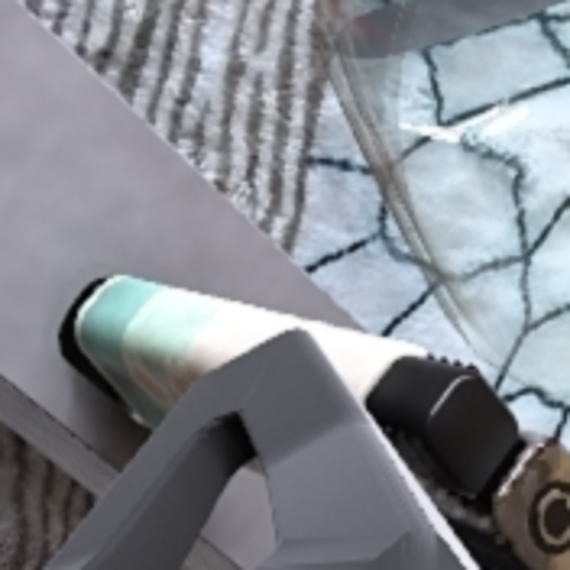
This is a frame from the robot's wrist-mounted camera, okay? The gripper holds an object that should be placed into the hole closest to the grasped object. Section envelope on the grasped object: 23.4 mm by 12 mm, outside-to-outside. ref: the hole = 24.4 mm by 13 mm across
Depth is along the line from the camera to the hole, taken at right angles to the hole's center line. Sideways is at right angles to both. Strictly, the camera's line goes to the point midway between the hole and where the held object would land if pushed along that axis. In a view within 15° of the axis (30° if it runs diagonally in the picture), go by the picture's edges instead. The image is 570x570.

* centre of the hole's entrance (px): (132, 354)
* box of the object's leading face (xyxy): [72, 276, 209, 433]
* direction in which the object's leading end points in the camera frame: [-0.49, 0.09, 0.87]
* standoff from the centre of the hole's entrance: 0.18 cm
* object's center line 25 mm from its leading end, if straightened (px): (248, 390)
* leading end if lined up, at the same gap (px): (139, 356)
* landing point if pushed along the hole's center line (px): (135, 352)
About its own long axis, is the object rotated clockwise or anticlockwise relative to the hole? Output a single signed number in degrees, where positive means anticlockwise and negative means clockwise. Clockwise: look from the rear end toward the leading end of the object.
-8.8
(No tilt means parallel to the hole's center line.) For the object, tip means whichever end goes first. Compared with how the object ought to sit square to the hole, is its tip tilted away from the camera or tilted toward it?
Away from the camera
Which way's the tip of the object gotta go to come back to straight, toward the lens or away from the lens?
Toward
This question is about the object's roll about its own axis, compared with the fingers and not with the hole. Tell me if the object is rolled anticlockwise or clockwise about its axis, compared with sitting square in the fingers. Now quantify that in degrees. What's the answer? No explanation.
1.8° anticlockwise
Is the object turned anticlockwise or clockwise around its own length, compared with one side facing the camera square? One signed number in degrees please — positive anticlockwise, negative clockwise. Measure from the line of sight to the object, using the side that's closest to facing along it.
-27.3
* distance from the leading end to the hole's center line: 0.05 cm
